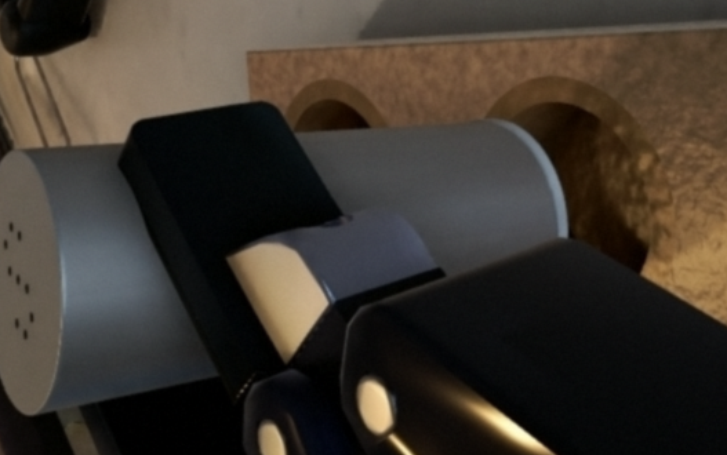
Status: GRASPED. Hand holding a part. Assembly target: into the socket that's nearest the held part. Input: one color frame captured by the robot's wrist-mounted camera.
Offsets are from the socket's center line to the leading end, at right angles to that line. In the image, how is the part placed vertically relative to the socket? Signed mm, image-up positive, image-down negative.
+1.4 mm
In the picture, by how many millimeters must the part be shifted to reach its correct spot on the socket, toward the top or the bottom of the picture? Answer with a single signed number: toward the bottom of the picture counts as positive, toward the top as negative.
+1.4 mm
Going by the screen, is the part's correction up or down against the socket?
The correction is down on the screen.
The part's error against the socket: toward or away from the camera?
Toward
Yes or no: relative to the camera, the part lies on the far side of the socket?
No
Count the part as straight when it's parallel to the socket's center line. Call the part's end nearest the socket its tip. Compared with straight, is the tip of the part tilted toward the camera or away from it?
The tip is tilted 3° toward the camera.
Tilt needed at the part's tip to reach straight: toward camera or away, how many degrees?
Away, 3°
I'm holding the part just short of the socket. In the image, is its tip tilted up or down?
Down
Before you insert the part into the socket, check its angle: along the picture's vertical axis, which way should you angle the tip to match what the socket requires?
Up
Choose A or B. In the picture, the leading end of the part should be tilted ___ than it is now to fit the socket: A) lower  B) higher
B
